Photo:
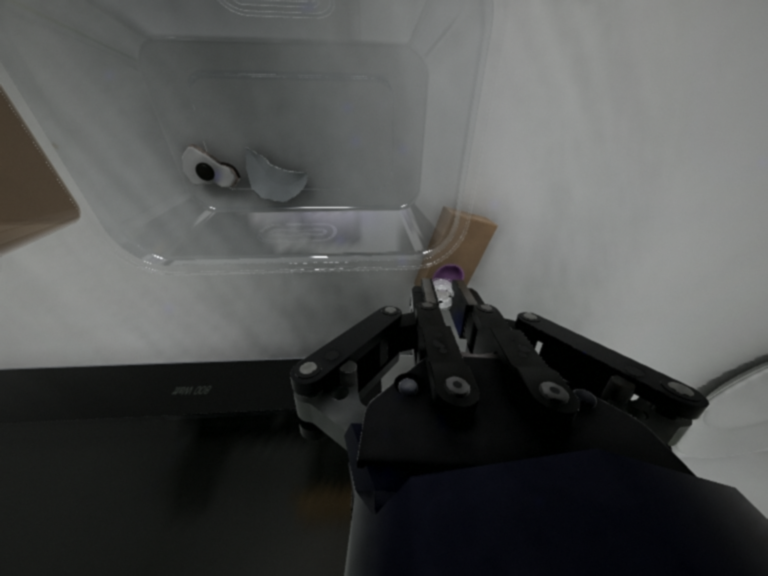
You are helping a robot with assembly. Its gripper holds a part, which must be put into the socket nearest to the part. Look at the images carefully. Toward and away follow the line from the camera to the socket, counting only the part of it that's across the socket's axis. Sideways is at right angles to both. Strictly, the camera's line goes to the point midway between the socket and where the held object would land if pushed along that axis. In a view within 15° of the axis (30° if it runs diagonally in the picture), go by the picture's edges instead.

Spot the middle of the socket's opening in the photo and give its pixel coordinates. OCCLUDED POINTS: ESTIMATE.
[448, 278]
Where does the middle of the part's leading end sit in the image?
[441, 288]
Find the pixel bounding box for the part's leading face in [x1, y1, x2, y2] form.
[426, 276, 455, 299]
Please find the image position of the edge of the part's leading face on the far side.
[446, 298]
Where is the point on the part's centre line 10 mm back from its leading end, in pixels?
[441, 297]
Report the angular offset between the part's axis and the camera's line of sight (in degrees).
36
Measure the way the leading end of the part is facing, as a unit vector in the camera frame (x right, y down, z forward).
[0.14, -0.58, 0.80]
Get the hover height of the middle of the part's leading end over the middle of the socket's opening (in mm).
15.6
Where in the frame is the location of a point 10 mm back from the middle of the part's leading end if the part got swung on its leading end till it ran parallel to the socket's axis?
[445, 296]
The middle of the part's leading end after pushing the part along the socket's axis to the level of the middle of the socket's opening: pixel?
[435, 277]
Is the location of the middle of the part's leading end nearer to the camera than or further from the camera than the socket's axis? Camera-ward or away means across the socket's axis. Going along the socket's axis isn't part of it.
nearer
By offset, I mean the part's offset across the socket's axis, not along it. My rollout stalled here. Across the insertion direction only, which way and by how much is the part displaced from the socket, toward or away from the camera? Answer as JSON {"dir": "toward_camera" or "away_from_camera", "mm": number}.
{"dir": "toward_camera", "mm": 6.3}
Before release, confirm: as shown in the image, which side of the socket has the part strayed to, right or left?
Left
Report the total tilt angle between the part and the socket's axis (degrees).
13
